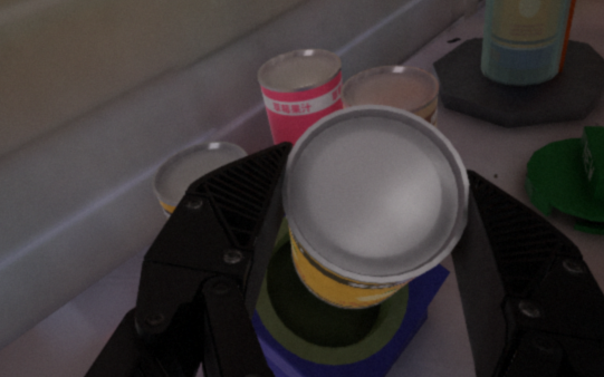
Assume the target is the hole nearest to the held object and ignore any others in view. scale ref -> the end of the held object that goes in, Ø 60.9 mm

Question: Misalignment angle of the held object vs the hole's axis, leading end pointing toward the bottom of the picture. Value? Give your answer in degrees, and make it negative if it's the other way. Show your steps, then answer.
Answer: Leading end at [351, 246]
50 mm back along its center line: [361, 221]
If it were straight, that would be at [379, 210]
The difference has a component of 11.2 px toward the bottom of the picture
At about 2.28 px/mm, that's 11.2 / 2.28 = 4.9 mm
Its tail end leans asin(4.9 / 50) = 6° that way, so its leading end points toward the top of the picture
So: -6
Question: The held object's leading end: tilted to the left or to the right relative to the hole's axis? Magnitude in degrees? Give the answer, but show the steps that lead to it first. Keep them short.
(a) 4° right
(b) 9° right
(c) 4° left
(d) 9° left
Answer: Leading end at [351, 246]
50 mm back along its center line: [361, 221]
If it were straight, that would be at [379, 210]
The difference has a component of 18.0 px to the left
At about 2.36 px/mm, that's 18.0 / 2.36 = 7.6 mm
Its tail end leans asin(7.6 / 50) = 9° that way, so its leading end points to the right
So: b
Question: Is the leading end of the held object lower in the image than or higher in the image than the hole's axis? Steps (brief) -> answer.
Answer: Leading end at [351, 246], hole at [331, 279]
Gap along the axis ≈ 5.9 mm
Pushed straight in, it lands at [348, 250]
Its miss has a component of 29.5 px toward the top of the picture
Scale that way ≈ 1.93 px/mm
Offset = 29.5 / 1.93 = 15.3 mm
So: higher
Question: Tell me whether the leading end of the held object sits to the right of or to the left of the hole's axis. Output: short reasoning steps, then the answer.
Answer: Leading end at [351, 246], hole at [331, 279]
Gap along the axis ≈ 5.9 mm
Pushed straight in, it lands at [348, 250]
Its miss has a component of 19.1 px to the right
Scale that way ≈ 1.93 px/mm
Offset = 19.1 / 1.93 = 9.9 mm
So: right
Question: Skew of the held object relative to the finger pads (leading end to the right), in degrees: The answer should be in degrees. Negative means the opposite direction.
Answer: 0
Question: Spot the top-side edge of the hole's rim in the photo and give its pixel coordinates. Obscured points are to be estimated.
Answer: [329, 218]
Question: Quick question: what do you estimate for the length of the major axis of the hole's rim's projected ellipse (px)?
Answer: 132
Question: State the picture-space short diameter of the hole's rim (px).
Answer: 123
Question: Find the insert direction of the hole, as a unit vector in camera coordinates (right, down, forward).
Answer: [-0.13, 0.45, 0.88]
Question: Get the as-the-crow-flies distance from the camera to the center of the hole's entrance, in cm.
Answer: 25.0 cm
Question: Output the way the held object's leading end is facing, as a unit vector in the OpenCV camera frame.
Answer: [0.02, 0.36, 0.93]
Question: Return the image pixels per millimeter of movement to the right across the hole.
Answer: 2.0
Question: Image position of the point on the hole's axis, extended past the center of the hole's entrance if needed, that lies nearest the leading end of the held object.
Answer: [333, 276]
